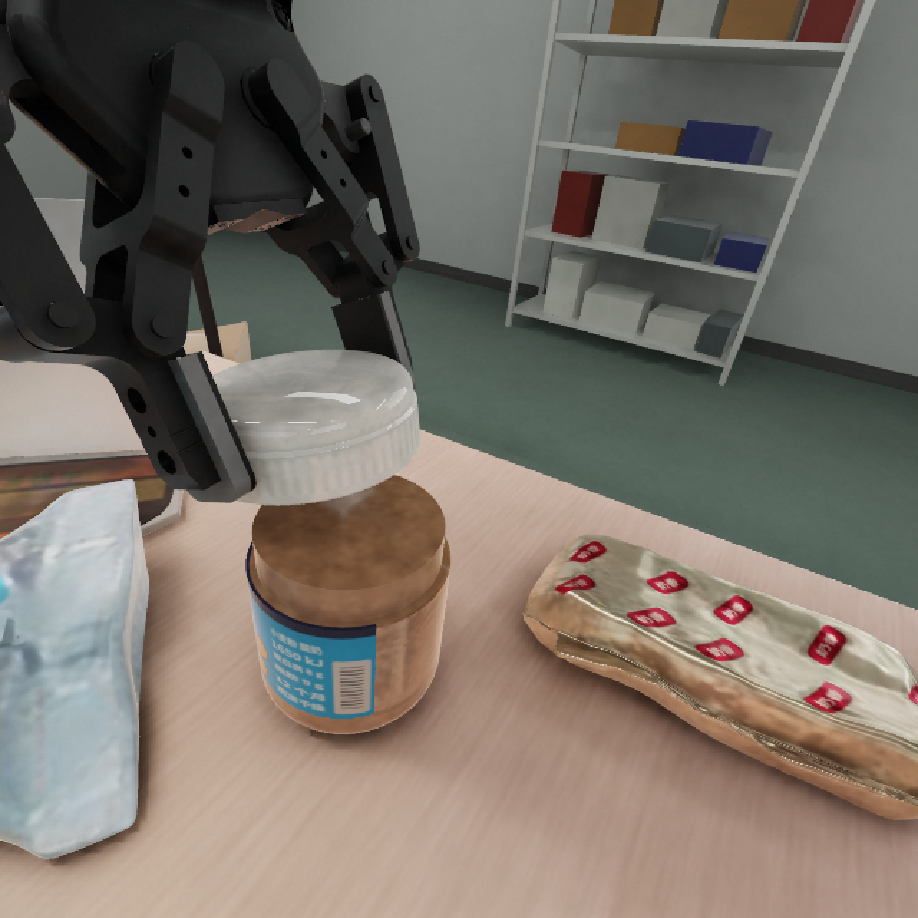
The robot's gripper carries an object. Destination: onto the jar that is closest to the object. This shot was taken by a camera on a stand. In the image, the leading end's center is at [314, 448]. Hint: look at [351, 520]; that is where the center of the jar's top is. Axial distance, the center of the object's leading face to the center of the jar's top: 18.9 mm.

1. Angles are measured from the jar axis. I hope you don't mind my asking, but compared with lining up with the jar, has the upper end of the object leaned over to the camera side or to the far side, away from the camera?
Far side
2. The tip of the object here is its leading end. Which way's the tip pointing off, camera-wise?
Toward the camera.
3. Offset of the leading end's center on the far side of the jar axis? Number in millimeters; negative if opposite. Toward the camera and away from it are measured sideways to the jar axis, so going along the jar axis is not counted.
15
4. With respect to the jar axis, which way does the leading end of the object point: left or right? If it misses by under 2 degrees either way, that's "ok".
Right
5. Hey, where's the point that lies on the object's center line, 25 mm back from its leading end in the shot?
[301, 375]
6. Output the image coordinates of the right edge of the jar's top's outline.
[444, 515]
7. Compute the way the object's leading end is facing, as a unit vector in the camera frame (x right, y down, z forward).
[0.04, 0.88, 0.47]
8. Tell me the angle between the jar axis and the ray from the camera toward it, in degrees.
51 degrees
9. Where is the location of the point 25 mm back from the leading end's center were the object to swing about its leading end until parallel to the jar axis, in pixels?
[310, 378]
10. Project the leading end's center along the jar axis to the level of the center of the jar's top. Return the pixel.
[316, 494]
